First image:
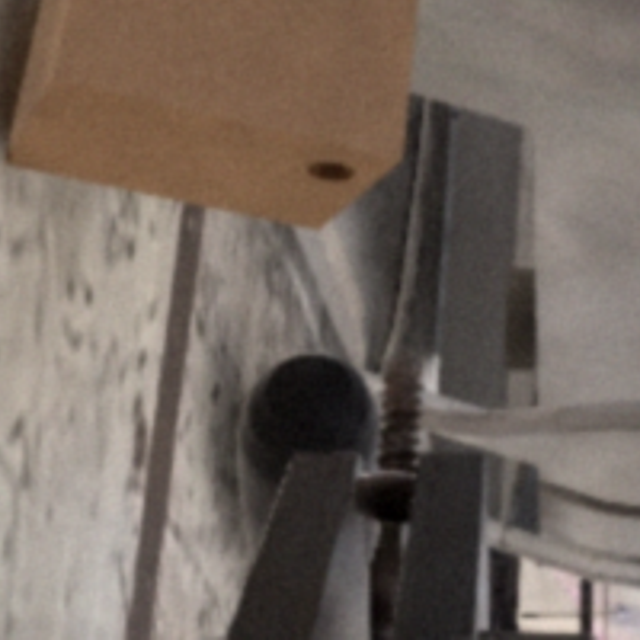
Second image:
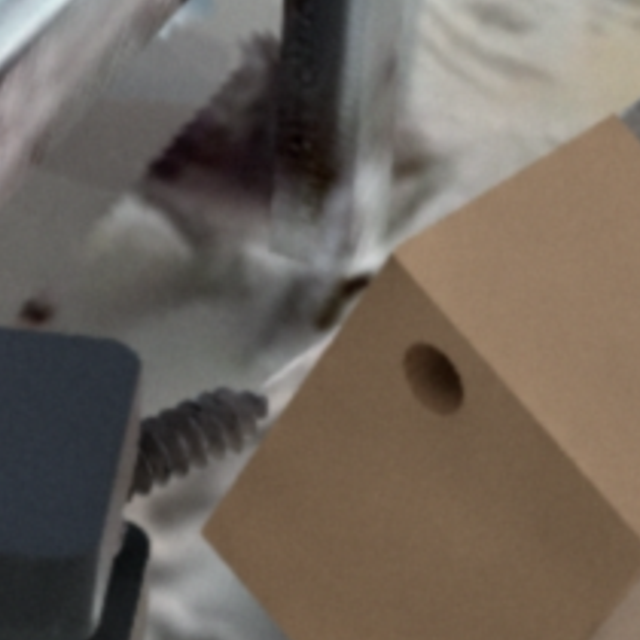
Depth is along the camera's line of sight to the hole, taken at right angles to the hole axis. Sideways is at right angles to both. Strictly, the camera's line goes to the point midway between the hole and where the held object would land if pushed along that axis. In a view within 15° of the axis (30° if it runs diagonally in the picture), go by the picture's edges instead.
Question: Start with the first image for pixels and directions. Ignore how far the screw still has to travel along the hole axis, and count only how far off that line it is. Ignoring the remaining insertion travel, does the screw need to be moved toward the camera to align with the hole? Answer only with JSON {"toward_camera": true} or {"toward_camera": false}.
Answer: {"toward_camera": true}
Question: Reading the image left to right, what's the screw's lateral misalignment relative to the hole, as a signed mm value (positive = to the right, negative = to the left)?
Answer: +9.9 mm
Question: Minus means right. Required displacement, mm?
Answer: 9.9 mm
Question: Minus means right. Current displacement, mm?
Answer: -9.9 mm
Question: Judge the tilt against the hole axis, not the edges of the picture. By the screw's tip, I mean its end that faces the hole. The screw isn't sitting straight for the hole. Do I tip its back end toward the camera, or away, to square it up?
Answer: Away
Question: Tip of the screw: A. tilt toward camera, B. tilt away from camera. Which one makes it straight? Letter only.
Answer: A
